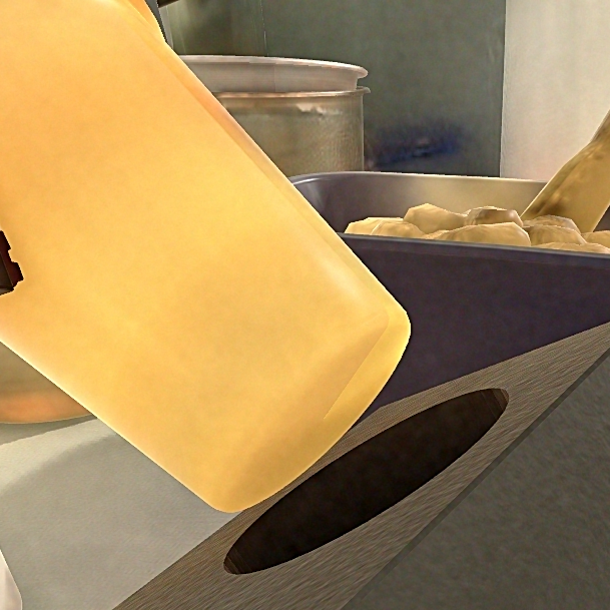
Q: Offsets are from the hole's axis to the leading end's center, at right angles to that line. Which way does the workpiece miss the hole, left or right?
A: left

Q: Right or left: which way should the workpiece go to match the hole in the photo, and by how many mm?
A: Right, 1 mm

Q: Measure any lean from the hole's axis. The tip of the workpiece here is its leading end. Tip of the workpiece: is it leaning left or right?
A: Right.

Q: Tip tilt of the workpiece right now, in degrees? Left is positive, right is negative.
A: -13.8°

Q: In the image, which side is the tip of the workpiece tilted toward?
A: Right

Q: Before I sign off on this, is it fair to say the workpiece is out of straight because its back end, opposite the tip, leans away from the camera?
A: Yes

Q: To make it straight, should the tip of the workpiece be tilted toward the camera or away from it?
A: The tip should be tilted 20.4° away from the camera.

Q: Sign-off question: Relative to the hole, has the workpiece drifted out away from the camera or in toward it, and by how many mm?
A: Out away from the camera, 3 mm
